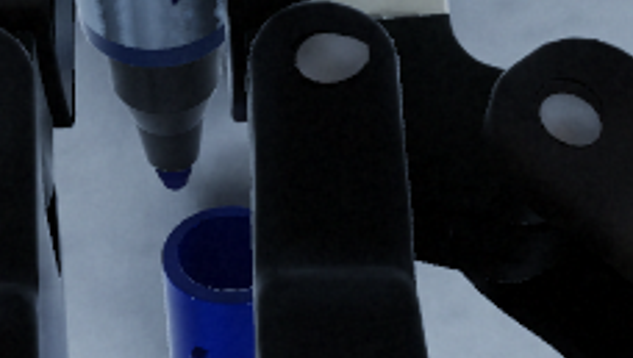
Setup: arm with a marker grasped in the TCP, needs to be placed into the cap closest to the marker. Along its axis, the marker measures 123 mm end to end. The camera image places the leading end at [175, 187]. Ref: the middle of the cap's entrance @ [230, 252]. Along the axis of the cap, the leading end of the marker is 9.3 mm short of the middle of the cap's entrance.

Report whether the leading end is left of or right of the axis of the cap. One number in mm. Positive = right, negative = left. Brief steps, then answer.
Leading end at [175, 187], cap at [230, 252]
Gap along the axis ≈ 9.3 mm
Pushed straight in, it lands at [178, 240]
Its miss has a component of 51.0 px left
Scale that way ≈ 7.75 px/mm
Offset = 51.0 / 7.75 = 6.6 mm
So: -6.6
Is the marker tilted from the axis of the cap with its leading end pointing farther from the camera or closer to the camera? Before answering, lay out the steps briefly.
If it were straight, the marker would be seen about 47° from end-on
It's seen about 40° from end-on
Its tail end leans 47 - 40 = 7° closer to the camera, so its leading end points farther from the camera
So: farther
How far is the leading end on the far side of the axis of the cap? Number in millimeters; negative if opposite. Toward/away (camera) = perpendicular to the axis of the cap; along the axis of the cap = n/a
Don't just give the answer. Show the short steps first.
Leading end at [175, 187], cap at [230, 252]
Gap along the axis ≈ 9.3 mm
Pushed straight in, it lands at [178, 240]
Its miss has a component of 13.9 px farther from the camera
Scale that way ≈ 5.51 px/mm
Offset = 13.9 / 5.51 = 2.5 mm
So: 2.5
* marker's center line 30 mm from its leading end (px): [160, 17]
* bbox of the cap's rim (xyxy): [177, 215, 283, 291]
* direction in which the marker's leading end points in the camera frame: [0.06, 0.72, 0.69]
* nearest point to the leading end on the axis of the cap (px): [228, 199]
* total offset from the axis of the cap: 7.1 mm
